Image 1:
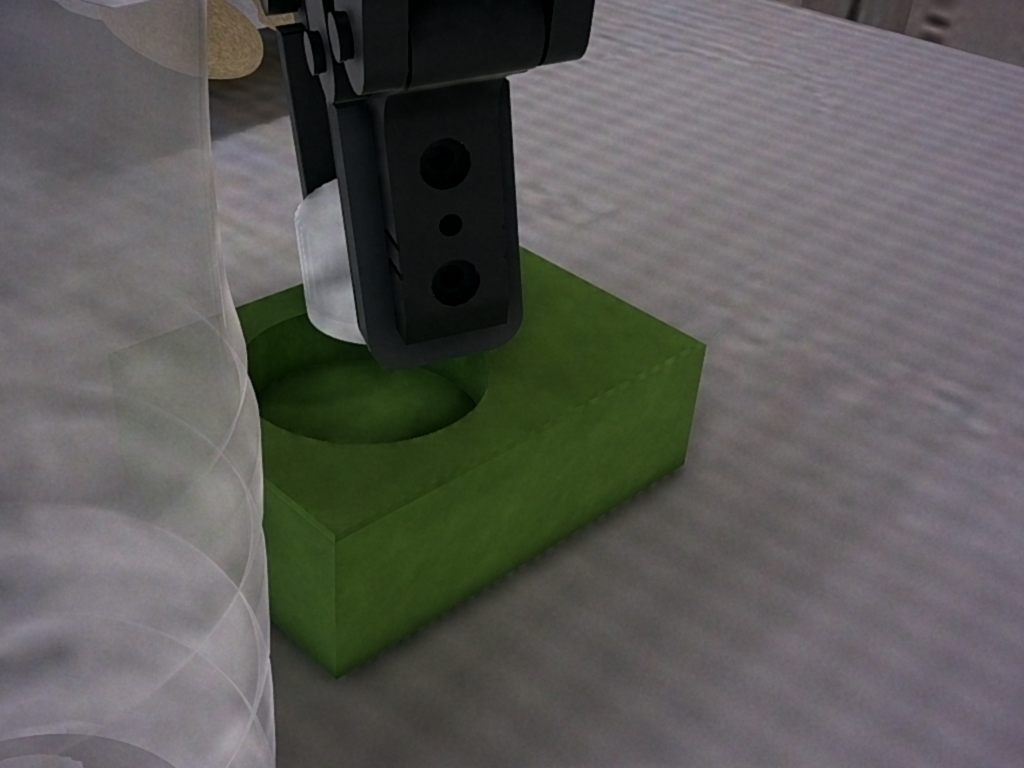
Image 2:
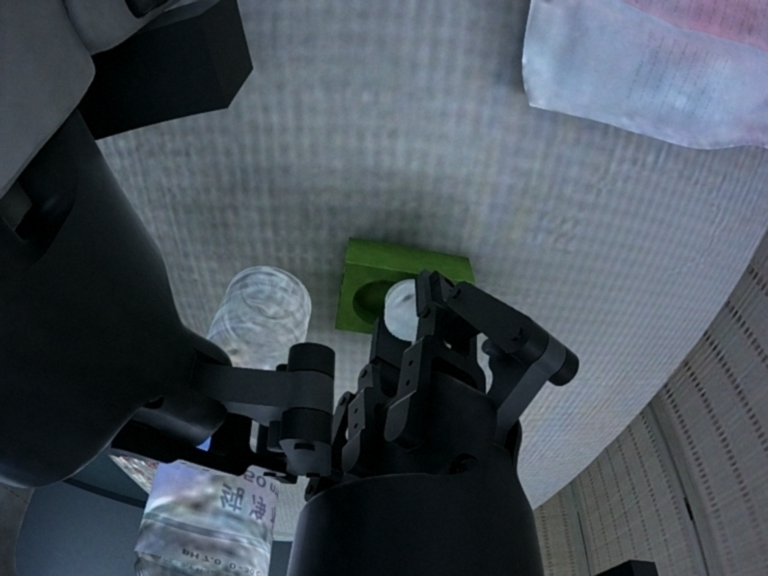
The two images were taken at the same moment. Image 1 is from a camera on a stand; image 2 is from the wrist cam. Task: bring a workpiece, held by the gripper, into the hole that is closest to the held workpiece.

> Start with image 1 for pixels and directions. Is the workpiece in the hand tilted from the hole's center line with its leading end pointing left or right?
right

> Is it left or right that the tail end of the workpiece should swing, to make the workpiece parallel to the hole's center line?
right

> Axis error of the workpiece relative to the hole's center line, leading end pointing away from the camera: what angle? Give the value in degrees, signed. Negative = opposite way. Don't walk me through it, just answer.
-4

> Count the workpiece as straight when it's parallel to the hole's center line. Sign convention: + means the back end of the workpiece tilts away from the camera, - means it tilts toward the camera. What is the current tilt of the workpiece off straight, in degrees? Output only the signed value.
+4

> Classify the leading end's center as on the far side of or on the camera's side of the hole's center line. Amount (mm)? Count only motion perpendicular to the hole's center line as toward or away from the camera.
far side, 15.3 mm

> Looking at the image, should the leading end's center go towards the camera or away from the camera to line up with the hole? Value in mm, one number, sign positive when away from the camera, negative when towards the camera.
-15.3

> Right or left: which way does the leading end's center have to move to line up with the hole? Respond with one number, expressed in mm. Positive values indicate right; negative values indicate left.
-6.5
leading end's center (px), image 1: [408, 297]
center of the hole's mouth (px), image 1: [363, 369]
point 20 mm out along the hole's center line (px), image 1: [364, 244]
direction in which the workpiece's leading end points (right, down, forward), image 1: [0.07, 0.86, 0.50]
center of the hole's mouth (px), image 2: [383, 304]
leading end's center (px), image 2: [412, 302]
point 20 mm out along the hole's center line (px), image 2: [383, 330]
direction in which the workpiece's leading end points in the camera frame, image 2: [0.04, -0.52, 0.85]
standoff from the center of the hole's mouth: 3.2 mm
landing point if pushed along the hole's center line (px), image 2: [412, 298]
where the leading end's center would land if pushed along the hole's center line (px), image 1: [408, 315]

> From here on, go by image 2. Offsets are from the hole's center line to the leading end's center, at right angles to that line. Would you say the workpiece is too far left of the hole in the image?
No

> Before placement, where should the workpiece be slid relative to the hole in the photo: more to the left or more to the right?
It should be slid more to the left.
